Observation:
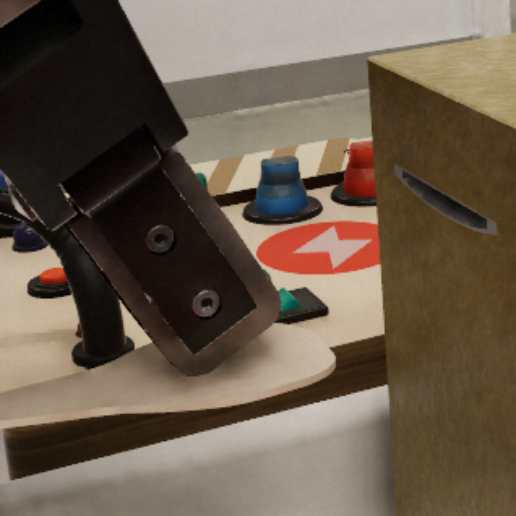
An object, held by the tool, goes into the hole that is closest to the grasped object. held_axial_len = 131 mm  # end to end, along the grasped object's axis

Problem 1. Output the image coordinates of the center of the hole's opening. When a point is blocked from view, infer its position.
[443, 203]

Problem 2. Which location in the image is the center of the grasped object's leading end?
[326, 348]

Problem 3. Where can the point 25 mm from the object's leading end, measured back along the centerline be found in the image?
[187, 372]

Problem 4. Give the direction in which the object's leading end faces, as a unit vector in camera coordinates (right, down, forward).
[0.90, -0.11, 0.42]

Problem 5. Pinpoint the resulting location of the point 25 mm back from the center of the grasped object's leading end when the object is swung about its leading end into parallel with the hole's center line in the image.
[191, 382]

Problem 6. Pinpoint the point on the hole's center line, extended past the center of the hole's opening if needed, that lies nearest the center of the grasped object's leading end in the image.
[340, 225]

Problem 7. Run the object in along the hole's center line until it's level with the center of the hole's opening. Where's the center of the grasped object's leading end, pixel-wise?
[422, 323]

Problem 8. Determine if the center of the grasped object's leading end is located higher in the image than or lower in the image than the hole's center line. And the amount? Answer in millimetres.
20.1 mm lower

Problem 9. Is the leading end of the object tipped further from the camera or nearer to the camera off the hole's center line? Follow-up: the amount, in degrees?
3 degrees nearer

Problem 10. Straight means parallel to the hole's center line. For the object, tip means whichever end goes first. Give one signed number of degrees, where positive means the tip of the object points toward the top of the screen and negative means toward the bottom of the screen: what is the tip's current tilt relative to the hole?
-4

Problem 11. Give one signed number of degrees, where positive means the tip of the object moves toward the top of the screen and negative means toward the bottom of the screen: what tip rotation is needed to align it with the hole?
4

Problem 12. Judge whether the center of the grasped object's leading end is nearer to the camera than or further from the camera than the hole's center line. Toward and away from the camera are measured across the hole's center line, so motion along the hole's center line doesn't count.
Further

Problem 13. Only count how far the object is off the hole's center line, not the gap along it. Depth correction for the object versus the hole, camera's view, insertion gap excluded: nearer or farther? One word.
nearer
